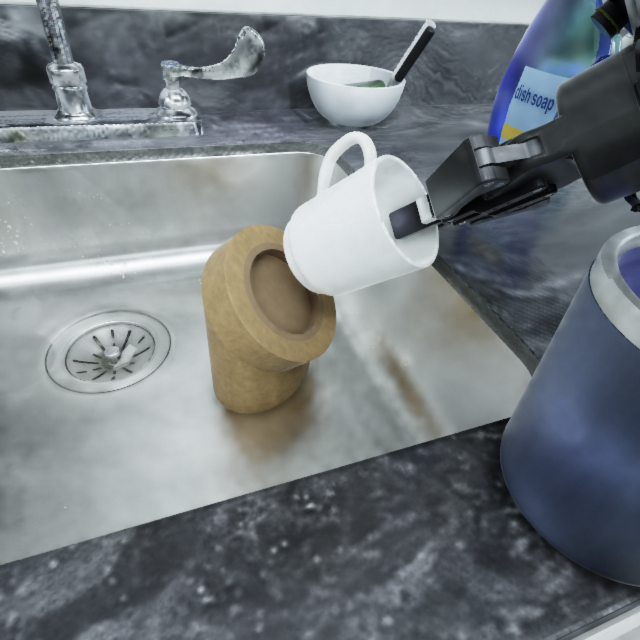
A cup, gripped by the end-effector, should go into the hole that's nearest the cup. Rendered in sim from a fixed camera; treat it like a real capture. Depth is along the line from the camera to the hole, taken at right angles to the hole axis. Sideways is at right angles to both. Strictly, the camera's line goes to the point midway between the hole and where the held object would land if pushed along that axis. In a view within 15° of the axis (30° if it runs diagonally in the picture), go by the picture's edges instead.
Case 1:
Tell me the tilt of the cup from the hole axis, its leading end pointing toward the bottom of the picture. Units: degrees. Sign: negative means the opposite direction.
-5
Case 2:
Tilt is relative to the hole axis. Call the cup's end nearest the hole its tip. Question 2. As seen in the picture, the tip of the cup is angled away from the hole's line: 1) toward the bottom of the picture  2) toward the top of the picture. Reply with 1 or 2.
2
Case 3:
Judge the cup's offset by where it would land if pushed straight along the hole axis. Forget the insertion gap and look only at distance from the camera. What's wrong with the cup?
Too far from the camera.
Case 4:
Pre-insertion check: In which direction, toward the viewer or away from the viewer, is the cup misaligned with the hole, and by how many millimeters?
Away from the viewer, 11.8 mm
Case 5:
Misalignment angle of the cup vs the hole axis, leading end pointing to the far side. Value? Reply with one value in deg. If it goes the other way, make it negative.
4
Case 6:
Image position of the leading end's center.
(312, 255)
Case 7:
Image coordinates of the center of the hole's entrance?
(286, 290)
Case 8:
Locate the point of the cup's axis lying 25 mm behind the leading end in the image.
(336, 244)
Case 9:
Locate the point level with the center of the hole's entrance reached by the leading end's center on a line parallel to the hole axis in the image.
(285, 271)
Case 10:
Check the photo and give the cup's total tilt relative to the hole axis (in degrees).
6°
